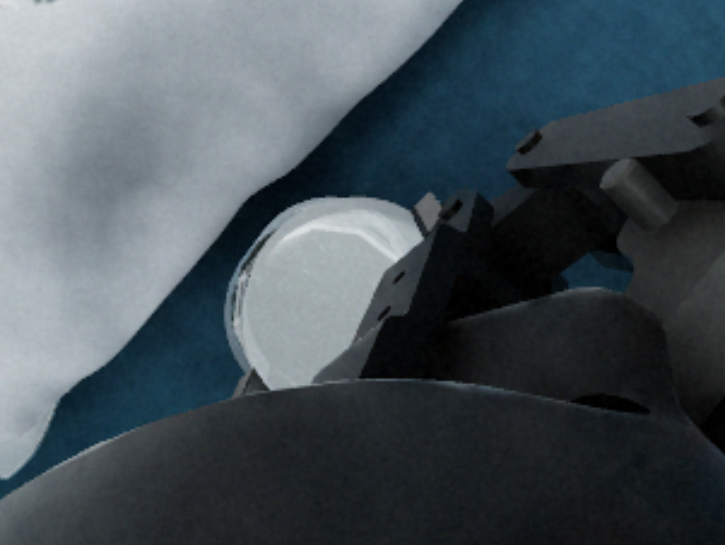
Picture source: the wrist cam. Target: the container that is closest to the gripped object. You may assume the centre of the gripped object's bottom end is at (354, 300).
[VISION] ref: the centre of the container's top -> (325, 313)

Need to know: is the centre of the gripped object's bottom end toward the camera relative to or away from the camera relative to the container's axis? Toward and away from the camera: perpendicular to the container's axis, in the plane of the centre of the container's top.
toward

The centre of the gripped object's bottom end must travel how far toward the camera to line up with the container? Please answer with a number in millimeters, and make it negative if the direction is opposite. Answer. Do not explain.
-5

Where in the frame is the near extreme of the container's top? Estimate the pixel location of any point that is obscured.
(334, 224)

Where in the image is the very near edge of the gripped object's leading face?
(366, 197)

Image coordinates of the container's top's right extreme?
(416, 322)

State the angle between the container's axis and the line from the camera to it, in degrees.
18.4°

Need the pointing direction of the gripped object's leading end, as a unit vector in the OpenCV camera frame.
[-0.12, -0.19, 0.98]

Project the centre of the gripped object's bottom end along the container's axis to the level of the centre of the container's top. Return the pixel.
(354, 296)
